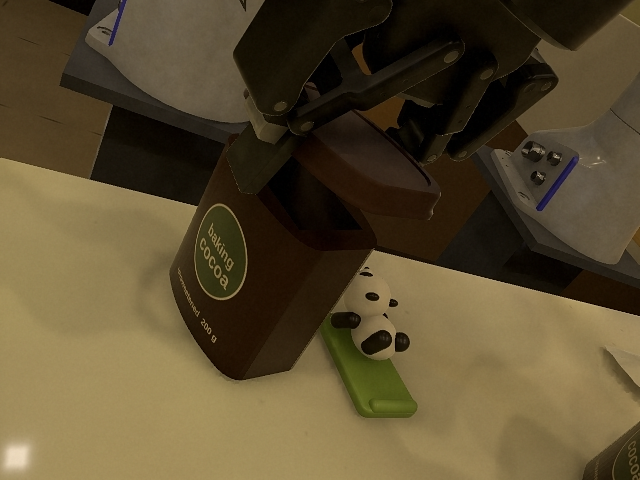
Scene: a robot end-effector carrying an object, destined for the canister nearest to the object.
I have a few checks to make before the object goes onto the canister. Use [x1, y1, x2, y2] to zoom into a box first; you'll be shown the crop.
[150, 30, 500, 380]
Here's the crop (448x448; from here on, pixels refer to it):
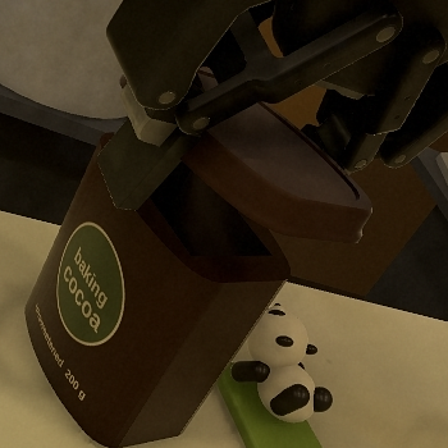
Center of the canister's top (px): (193, 203)
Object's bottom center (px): (235, 156)
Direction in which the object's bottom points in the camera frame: [-0.47, 0.78, 0.42]
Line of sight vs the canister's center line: 62 degrees
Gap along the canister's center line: 37 mm
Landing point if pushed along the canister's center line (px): (190, 236)
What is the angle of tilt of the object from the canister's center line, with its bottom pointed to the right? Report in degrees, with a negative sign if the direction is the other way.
0
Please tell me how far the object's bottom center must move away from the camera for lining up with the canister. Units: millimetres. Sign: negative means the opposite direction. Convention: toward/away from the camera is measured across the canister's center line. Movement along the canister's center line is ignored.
25
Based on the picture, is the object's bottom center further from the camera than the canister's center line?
No
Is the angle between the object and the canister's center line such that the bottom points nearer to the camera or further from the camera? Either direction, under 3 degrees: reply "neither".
Nearer
